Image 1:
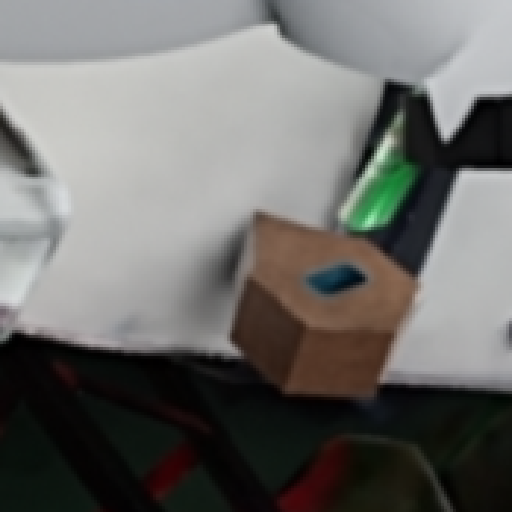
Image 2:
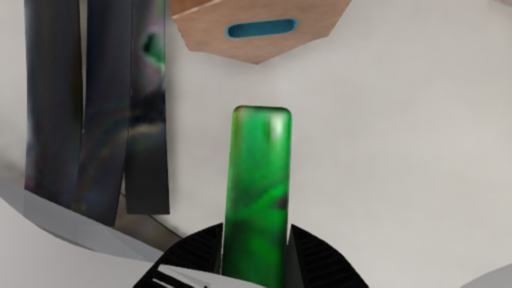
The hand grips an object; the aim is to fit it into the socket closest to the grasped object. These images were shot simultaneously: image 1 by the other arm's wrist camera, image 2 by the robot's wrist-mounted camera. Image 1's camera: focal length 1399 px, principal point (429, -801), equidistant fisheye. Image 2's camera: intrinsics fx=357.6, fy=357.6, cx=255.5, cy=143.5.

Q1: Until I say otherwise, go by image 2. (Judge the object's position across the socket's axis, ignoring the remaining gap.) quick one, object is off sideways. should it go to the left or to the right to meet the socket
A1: to the right

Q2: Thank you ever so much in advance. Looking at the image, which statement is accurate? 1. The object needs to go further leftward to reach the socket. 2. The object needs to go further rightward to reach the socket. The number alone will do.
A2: 2
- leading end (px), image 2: (262, 107)
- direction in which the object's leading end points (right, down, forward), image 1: [-0.44, 0.88, -0.17]

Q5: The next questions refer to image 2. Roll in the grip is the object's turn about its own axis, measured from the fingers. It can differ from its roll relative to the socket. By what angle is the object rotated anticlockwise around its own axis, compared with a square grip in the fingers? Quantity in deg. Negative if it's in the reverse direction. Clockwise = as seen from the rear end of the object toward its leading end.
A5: 7
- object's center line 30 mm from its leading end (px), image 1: (395, 167)
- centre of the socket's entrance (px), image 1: (336, 279)
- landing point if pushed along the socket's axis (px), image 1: (342, 277)
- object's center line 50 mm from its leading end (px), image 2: (253, 240)

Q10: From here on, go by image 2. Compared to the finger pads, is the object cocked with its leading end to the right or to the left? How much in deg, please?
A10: right, 1°
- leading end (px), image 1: (361, 222)

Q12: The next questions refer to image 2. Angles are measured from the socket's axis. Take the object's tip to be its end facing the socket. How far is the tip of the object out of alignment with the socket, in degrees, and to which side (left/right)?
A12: 11 degrees, right

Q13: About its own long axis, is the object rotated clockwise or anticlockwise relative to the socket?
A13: anticlockwise

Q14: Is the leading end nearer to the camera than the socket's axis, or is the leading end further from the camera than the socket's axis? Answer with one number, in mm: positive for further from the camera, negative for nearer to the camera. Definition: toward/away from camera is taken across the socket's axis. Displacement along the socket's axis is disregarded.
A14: -0.2

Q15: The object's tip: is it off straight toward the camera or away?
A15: Away, by 6°.

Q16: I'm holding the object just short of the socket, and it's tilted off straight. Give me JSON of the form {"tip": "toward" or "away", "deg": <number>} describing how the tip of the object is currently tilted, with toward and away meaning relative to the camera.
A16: {"tip": "away", "deg": 6}
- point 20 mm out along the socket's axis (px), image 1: (348, 244)
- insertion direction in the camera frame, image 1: [-0.26, 0.96, -0.10]
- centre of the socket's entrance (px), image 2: (261, 28)
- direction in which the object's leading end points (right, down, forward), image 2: [0.07, -0.99, 0.14]
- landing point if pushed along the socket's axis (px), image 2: (253, 29)
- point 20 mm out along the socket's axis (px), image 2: (267, 79)
